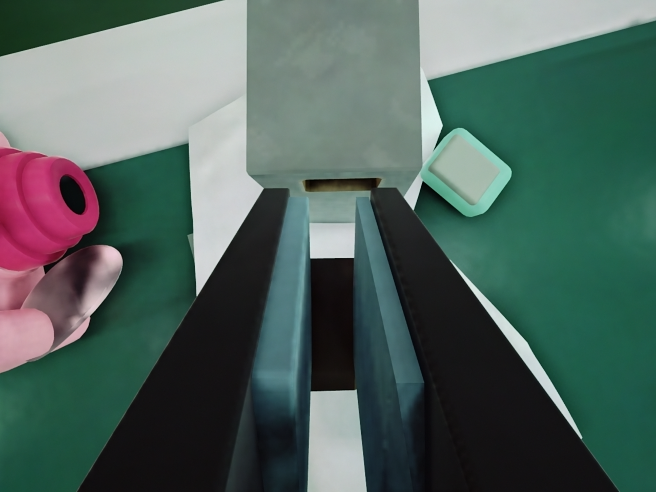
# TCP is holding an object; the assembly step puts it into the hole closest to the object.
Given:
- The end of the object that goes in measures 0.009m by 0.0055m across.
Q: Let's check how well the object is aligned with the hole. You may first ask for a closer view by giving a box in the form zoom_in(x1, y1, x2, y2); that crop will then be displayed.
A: zoom_in(190, 80, 530, 420)
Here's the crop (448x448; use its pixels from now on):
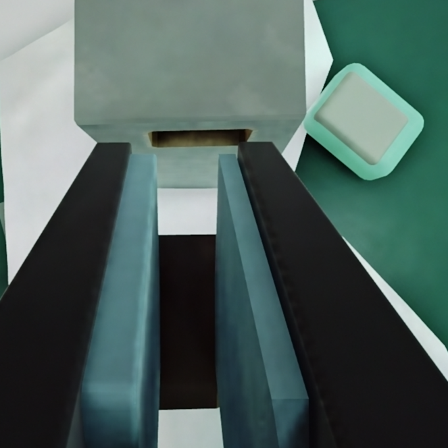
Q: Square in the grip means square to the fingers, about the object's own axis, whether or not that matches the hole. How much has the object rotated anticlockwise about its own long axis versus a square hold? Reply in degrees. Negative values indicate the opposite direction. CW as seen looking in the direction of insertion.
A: -2
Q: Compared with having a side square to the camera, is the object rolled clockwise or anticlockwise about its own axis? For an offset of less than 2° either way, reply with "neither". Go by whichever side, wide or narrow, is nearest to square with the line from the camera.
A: clockwise
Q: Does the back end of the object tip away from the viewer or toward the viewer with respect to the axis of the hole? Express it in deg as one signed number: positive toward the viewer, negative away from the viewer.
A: -1
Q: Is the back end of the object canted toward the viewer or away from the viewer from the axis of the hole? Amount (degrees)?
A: away, 1°
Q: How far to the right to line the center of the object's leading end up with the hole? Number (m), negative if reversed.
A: 0.0020
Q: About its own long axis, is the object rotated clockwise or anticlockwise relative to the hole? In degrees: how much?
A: clockwise, 7°
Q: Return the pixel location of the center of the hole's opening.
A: [199, 138]
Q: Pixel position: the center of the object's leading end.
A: [185, 234]
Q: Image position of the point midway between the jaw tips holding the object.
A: [184, 254]
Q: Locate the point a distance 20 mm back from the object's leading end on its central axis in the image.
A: [187, 381]
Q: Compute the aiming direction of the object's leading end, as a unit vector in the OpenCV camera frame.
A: [-0.01, -1.00, 0.04]
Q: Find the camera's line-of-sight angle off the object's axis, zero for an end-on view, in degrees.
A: 90°
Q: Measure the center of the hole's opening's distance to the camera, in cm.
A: 7.5 cm
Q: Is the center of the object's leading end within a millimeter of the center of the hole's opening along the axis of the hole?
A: no
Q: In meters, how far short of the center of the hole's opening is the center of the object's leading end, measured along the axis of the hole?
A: 0.0133 m
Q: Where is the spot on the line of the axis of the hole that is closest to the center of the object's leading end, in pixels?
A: [200, 234]
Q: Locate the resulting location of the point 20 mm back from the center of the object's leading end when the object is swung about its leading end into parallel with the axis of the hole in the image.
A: [186, 382]
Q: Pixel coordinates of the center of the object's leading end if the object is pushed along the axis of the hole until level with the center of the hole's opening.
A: [184, 138]
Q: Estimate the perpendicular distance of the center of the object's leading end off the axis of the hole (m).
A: 0.0021 m
